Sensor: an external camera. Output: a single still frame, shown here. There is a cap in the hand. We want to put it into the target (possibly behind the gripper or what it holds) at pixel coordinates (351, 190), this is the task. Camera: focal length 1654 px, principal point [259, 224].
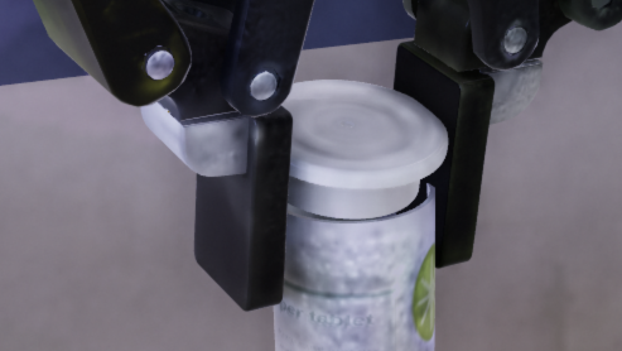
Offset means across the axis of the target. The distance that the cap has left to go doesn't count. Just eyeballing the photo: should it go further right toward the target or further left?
It should go further right.
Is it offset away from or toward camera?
Toward
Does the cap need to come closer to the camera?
No.
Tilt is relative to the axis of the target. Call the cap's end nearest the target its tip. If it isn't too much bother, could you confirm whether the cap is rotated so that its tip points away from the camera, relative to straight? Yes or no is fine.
Yes
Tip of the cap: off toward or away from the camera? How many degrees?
Away, 8°
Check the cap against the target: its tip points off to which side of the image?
Left
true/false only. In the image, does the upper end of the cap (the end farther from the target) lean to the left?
false
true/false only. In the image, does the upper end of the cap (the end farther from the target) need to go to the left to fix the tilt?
true
